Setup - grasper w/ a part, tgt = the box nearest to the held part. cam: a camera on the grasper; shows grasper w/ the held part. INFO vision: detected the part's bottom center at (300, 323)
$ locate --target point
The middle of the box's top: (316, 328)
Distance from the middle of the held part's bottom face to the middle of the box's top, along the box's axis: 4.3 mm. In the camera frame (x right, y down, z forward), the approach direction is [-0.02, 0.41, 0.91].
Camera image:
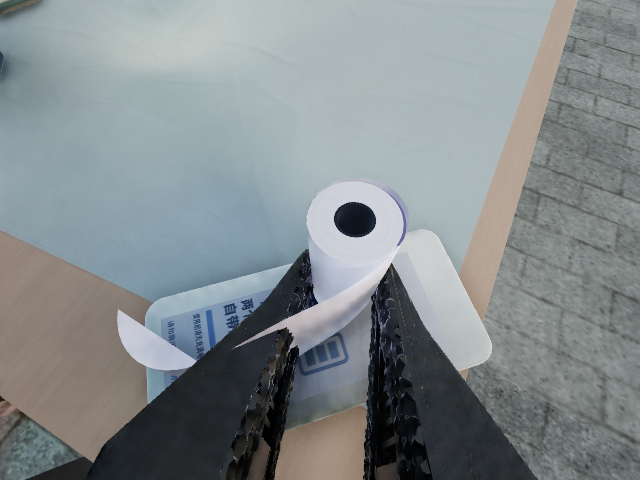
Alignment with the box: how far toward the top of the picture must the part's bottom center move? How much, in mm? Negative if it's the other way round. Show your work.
Bottom at (300, 323), box at (316, 328)
Gap along the axis ≈ 4.3 mm
Pushed straight on, it lands at (300, 324)
Its miss has a component of 3.9 px toward the top of the picture
Scale that way ≈ 2.38 px/mm
Offset = 3.9 / 2.38 = 1.6 mm
=> -1.6

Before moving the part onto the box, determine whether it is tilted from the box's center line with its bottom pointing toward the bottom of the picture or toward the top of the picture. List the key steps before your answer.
Bottom at (300, 323)
50 mm back along its center line: (287, 283)
If it were straight, that would be at (290, 297)
The difference has a component of 13.2 px toward the top of the picture
At about 3.77 px/mm, that's 13.2 / 3.77 = 3.5 mm
Its upper end leans asin(3.5 / 50) = 4° that way, so its bottom points toward the bottom of the picture
=> down

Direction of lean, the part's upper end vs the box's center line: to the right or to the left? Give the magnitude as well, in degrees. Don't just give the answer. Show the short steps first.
Bottom at (300, 323)
50 mm back along its center line: (287, 283)
If it were straight, that would be at (290, 297)
The difference has a component of 4.4 px to the left
At about 3.82 px/mm, that's 4.4 / 3.82 = 1.2 mm
Its upper end leans asin(1.2 / 50) = 1° that way, so its bottom points to the right
=> left, 1°
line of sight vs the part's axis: 12°
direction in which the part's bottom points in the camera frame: [0.01, 0.47, 0.88]
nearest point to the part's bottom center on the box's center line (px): (317, 327)
